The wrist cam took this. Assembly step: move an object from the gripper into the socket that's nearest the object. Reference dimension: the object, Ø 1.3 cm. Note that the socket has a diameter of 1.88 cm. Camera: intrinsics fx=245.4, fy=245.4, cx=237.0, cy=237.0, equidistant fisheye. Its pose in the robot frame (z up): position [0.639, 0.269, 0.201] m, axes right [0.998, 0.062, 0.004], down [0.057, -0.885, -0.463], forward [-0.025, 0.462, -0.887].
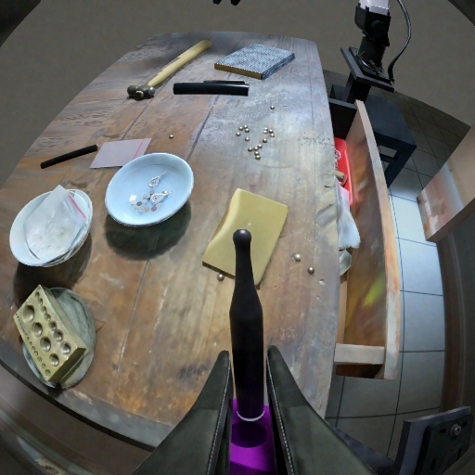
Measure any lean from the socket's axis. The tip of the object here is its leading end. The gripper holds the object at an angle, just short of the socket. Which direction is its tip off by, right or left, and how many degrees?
Right, 6 degrees
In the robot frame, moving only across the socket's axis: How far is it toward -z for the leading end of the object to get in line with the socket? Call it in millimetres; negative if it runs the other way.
-8.9
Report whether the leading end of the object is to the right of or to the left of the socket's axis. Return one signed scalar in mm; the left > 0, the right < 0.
-0.7
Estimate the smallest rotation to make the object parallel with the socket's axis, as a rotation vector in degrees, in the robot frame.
[-8, 3, -6]
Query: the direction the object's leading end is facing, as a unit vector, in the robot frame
[0.11, -0.80, -0.58]
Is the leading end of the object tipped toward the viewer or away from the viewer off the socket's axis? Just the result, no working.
Away
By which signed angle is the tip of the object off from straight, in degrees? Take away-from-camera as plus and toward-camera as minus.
+8°
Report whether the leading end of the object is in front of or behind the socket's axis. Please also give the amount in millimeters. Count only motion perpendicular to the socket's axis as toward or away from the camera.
10.2 mm behind
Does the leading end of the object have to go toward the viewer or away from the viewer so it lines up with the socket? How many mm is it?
10.2 mm toward
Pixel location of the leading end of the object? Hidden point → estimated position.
(250, 413)
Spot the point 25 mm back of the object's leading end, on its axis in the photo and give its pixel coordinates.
(249, 377)
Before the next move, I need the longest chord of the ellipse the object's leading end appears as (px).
25
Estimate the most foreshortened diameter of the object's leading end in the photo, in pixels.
17
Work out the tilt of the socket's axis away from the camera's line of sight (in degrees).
44
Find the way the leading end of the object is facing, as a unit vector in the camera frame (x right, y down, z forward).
[0.06, 0.99, 0.14]
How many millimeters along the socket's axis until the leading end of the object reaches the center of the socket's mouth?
4.7 mm
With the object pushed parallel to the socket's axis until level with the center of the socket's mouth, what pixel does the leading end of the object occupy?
(250, 420)
